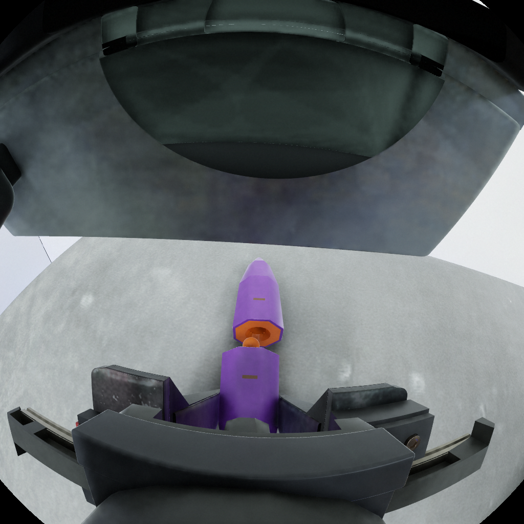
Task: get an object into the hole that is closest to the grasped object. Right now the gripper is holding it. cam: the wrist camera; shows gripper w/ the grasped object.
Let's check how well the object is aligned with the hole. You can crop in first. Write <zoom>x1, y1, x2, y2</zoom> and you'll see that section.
<zoom>190, 290, 300, 400</zoom>
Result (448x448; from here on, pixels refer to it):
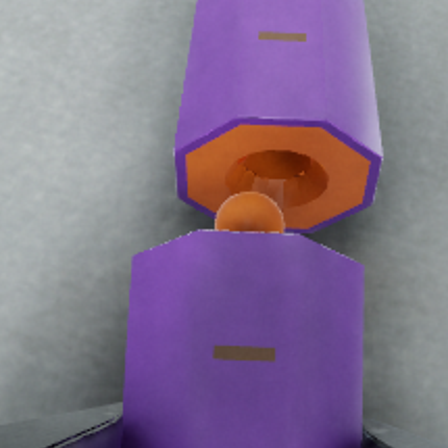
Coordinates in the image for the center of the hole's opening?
(276, 179)
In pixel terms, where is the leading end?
(250, 195)
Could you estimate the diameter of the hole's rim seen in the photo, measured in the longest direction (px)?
99 px
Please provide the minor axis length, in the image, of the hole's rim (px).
55 px
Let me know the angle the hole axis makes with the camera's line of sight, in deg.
56°
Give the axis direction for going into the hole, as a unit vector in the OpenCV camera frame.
[0.00, -0.62, 0.79]
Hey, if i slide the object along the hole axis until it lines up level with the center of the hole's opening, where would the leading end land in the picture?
(251, 168)
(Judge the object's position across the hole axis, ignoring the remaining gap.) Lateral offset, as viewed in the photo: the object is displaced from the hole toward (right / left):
Left
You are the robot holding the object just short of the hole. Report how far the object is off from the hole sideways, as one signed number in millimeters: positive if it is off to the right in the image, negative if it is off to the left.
-4.2 mm
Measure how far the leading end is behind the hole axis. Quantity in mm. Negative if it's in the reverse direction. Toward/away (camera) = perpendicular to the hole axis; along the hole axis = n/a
-3.1
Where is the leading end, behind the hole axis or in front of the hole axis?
In front
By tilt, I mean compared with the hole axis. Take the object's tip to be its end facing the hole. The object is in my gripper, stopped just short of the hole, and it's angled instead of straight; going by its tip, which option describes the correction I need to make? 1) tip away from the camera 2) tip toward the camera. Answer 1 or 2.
1
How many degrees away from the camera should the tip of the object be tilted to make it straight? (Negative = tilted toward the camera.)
4°
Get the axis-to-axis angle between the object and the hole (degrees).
4°
